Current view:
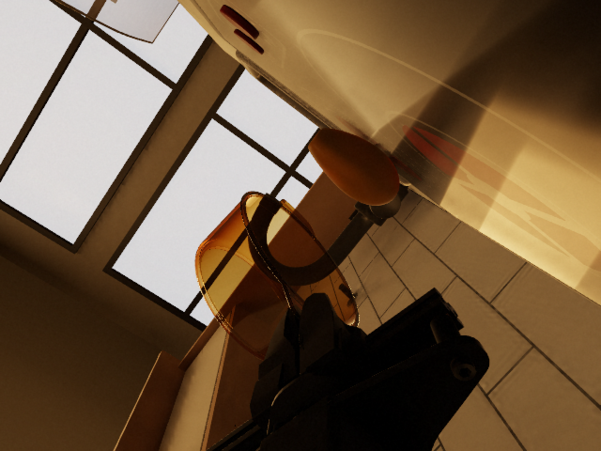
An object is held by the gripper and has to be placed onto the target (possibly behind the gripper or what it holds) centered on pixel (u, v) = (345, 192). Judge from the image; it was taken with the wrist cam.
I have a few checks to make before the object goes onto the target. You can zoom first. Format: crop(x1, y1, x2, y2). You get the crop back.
crop(150, 100, 430, 380)
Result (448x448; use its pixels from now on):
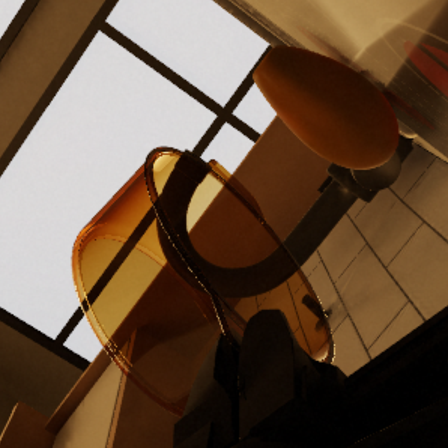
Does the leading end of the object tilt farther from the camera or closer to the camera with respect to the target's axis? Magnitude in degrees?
4° closer
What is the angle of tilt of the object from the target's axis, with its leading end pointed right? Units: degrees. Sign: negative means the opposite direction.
13
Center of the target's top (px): (311, 148)
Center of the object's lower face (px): (246, 251)
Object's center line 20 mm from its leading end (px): (199, 289)
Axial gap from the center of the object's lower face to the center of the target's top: 37.3 mm
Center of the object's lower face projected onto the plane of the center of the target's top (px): (320, 155)
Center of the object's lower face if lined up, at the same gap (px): (238, 244)
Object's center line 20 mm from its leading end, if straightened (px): (208, 300)
